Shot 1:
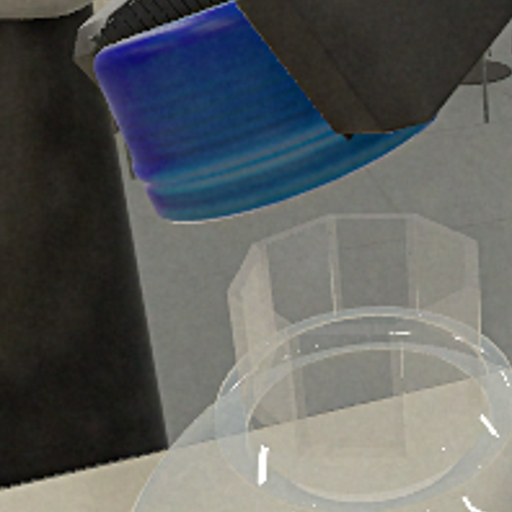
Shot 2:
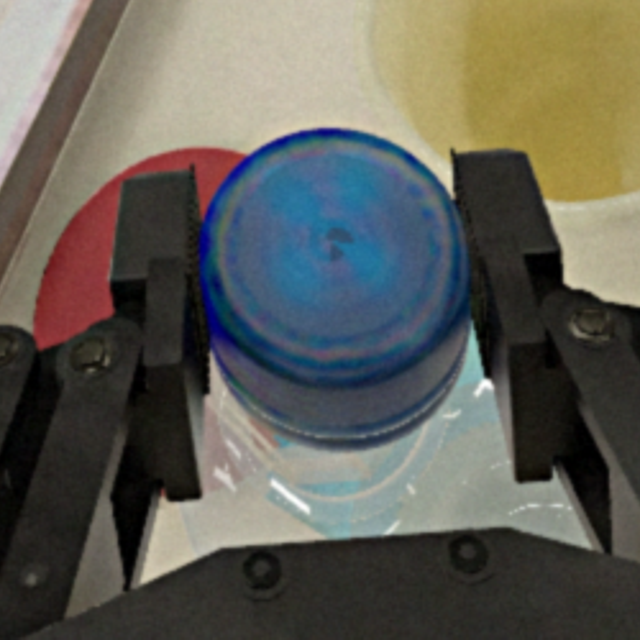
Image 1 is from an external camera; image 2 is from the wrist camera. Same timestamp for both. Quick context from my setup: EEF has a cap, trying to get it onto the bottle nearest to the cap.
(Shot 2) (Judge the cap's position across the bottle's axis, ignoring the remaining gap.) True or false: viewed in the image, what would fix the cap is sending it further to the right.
False

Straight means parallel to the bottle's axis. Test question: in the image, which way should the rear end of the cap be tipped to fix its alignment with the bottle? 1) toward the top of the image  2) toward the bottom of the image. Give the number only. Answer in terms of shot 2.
2

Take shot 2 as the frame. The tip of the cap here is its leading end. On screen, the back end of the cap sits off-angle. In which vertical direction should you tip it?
Down

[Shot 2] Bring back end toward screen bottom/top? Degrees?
Toward screen bottom, 9.8°

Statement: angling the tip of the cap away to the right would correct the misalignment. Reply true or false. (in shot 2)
true

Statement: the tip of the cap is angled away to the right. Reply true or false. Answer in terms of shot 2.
false

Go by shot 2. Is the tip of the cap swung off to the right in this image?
No.
